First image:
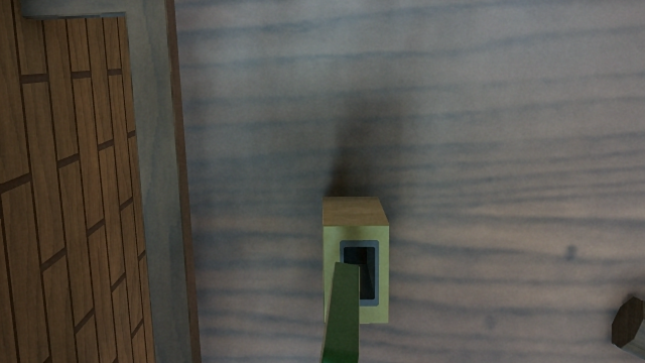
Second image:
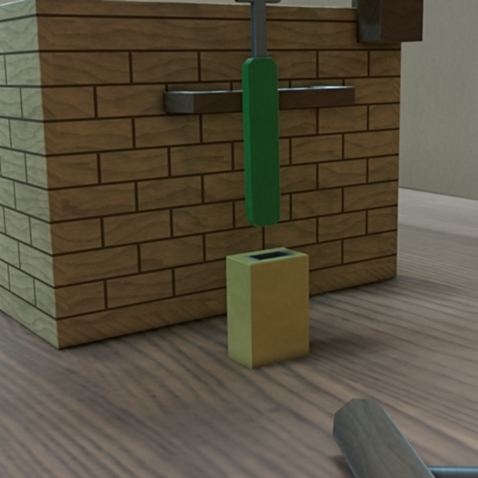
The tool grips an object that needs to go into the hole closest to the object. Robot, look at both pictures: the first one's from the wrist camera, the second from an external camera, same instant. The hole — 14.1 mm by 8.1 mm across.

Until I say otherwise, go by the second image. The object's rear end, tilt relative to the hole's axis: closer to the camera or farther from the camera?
farther

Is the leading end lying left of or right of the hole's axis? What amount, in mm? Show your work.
Leading end at (263, 225), hole at (269, 255)
Gap along the axis ≈ 11.0 mm
Pushed straight in, it lands at (263, 253)
Its miss has a component of 5.7 px left
Scale that way ≈ 2.63 px/mm
Offset = 5.7 / 2.63 = 2.2 mm
=> left, 2.2 mm

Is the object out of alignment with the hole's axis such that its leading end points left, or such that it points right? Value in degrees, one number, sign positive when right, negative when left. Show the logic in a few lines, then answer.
Leading end at (263, 225)
50 mm back along its center line: (260, 91)
If it were straight, that would be at (261, 91)
The difference has a component of 1.5 px left
At about 2.71 px/mm, that's 1.5 / 2.71 = 0.6 mm
Its rear end leans asin(0.6 / 50) = 1° that way, so its leading end points right
=> 1

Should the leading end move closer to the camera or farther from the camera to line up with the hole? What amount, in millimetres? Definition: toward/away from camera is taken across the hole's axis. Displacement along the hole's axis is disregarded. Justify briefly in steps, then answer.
The second image: leading end at (263, 225), hole at (269, 255)
The first image: leading end at (343, 284), hole at (359, 273)
Let g be the gap along the axis, d the offset away from the second image's camera, and s the offset to the right in the second image
s ≈ -2.2 mm
In the second image it looks 11.6 mm out along the axis: 0.98 g + 0.22 d = 11.6
In the first image it looks 2.0 mm out along the axis: 0.28 g - 0.67 d - 0.69 s = 2.0
Solving: g = 11.0 mm, d = 3.9 mm
=> closer, 3.9 mm

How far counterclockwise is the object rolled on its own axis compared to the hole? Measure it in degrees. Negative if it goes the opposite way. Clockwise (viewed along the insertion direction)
-10

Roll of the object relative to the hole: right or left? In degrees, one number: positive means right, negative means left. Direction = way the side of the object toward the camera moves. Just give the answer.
-10
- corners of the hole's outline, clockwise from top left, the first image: (343, 246), (375, 246), (374, 299), (343, 299)
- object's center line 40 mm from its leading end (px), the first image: (338, 342)
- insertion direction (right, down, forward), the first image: [0.00, -0.16, 0.99]
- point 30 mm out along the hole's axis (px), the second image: (268, 176)
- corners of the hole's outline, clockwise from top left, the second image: (248, 256), (278, 251), (290, 255), (259, 260)
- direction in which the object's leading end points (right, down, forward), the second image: [0.03, 0.99, 0.15]
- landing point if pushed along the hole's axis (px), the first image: (342, 272)

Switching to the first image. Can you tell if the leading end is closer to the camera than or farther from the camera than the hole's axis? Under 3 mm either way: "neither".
neither

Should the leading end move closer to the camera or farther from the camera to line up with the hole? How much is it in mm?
farther, 1.0 mm
